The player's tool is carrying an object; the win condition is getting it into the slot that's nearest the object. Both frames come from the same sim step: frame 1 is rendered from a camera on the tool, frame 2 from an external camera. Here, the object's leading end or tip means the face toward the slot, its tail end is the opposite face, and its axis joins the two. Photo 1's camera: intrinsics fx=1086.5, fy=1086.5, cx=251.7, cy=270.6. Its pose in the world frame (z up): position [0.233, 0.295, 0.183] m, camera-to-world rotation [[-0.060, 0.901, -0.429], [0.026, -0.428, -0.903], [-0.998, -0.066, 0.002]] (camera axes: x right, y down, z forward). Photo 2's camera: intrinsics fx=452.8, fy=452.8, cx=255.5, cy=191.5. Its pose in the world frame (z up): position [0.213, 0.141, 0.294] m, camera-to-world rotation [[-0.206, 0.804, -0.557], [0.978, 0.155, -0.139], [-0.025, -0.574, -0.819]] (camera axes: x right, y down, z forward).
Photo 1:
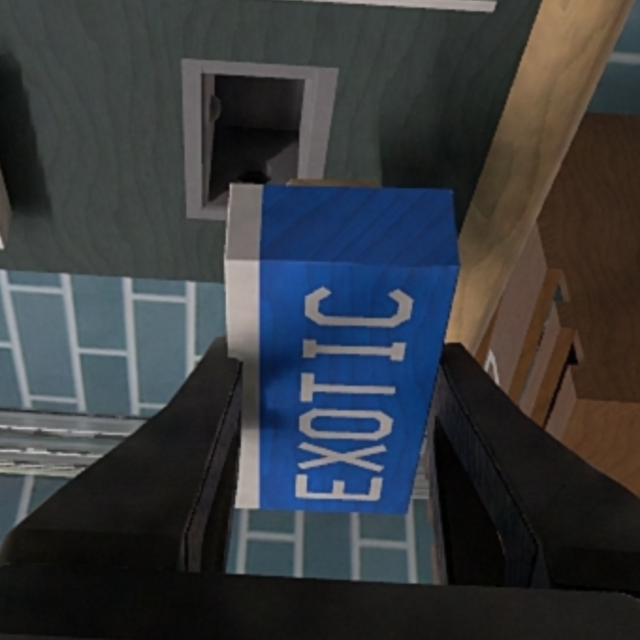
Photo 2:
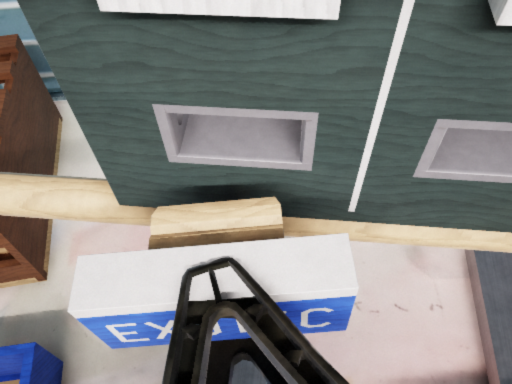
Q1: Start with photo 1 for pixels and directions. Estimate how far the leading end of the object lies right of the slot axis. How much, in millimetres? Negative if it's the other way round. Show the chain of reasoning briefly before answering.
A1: Leading end at (328, 248), slot at (255, 150)
Gap along the axis ≈ 19.3 mm
Pushed straight in, it lands at (330, 167)
Its miss has a component of 75.7 px right
Scale that way ≈ 5.03 px/mm
Offset = 75.7 / 5.03 = 15.0 mm
=> 15.0
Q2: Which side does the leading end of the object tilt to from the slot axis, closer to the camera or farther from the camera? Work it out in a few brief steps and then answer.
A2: If it were straight, the object would be seen about 57° from end-on
It's seen about 48° from end-on
Its tail end leans 57 - 48 = 9° closer to the camera, so its leading end points farther from the camera
=> Farther
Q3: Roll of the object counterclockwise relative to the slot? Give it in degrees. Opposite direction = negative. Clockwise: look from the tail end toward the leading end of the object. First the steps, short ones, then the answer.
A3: Across its leading end, its midline runs from (286, 247) to (371, 249)
Matched to the slot, that would run from (286, 246) to (371, 251)
So it's rolled about 3° counterclockwise
=> 3
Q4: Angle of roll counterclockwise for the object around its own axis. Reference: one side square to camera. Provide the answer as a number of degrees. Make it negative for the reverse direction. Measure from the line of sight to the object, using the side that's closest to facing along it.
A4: -3
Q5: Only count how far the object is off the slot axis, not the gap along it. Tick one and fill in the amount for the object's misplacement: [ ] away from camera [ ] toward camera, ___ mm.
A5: Away from camera, 5.0 mm
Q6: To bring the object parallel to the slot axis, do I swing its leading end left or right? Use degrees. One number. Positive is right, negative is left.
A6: 0
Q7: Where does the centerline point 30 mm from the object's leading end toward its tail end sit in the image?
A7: (329, 377)
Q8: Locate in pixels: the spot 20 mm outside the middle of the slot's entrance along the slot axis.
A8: (249, 234)
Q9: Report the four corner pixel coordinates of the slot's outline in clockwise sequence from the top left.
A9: (202, 74), (315, 81), (298, 213), (204, 208)
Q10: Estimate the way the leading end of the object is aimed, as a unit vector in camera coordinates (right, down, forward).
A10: [0.04, -0.76, 0.65]
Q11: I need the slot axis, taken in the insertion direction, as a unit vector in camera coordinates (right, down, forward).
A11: [0.05, -0.85, 0.52]
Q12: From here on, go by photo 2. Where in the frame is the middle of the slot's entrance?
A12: (237, 139)
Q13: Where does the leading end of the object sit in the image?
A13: (219, 213)
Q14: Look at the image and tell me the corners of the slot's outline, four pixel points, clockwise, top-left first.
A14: (167, 113), (304, 121), (300, 162), (178, 155)
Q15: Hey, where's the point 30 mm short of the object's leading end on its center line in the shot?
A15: (220, 301)
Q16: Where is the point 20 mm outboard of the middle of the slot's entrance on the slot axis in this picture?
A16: (228, 190)
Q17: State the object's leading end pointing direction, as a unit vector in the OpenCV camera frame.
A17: [-0.06, -0.82, 0.57]
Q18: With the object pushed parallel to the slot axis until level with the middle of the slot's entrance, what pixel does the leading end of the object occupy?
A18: (227, 167)
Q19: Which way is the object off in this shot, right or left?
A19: It's off to the left.
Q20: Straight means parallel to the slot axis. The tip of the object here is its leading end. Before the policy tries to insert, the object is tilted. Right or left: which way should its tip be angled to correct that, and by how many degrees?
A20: Right, 9 degrees
